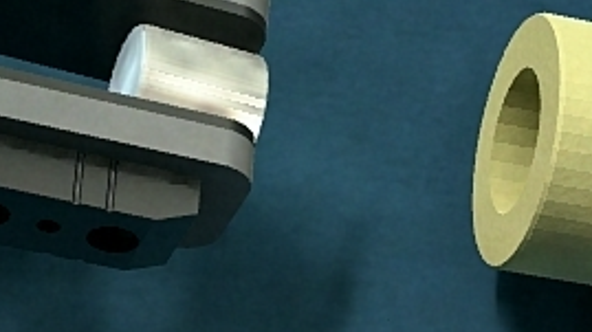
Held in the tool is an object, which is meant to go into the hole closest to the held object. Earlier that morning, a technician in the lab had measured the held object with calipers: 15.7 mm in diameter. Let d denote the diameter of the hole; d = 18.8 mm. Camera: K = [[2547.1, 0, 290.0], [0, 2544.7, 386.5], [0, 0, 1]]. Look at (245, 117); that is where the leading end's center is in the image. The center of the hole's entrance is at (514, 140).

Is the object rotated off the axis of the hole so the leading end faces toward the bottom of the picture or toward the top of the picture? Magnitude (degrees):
Down, 5°
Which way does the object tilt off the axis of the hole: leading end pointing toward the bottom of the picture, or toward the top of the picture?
Down
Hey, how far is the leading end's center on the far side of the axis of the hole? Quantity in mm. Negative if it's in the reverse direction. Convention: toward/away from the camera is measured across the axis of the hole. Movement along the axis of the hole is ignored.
4.5
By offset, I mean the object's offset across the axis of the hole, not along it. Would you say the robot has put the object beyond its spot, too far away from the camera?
Yes
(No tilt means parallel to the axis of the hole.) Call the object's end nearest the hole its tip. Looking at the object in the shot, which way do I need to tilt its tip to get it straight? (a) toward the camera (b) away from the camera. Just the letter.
a
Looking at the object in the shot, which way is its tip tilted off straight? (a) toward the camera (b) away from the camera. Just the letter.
b
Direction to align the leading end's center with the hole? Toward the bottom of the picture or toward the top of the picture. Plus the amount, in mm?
Up, 3.1 mm
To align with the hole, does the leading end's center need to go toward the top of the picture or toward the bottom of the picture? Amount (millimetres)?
Up, 3.1 mm
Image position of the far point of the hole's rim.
(493, 137)
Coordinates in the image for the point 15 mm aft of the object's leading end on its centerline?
(133, 87)
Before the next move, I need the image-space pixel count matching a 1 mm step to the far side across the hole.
2.3
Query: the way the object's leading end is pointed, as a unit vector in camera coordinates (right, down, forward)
[0.92, 0.21, 0.32]
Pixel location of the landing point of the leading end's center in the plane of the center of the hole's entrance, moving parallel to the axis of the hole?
(500, 162)
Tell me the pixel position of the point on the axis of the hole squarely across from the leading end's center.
(256, 93)
